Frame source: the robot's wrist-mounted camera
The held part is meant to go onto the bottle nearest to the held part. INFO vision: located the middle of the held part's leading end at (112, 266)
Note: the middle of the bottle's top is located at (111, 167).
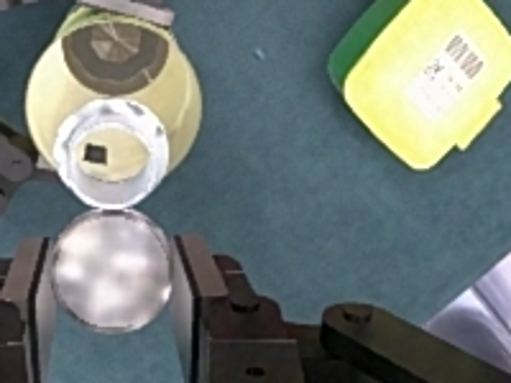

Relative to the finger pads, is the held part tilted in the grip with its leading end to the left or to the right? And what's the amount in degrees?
0°

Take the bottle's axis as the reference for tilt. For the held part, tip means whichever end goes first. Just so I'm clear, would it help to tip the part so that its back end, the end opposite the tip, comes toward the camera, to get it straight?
No

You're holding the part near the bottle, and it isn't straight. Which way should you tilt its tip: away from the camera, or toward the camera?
toward

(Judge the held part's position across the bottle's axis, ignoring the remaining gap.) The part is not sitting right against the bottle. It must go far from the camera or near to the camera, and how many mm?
Near to the camera, by 12.7 mm.

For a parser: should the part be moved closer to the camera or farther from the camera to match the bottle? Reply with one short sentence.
It should be moved closer to the camera.

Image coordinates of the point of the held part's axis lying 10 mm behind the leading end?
(112, 271)

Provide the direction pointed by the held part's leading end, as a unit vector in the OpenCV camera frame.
[0.02, 0.02, 1.00]

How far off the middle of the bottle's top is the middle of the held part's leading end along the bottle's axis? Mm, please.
32.2 mm

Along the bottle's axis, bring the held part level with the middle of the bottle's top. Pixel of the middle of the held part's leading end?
(112, 211)

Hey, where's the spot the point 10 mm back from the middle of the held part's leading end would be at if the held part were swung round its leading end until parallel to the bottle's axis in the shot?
(112, 287)

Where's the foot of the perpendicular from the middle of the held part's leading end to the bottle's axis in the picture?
(111, 216)

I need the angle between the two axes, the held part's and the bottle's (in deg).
22
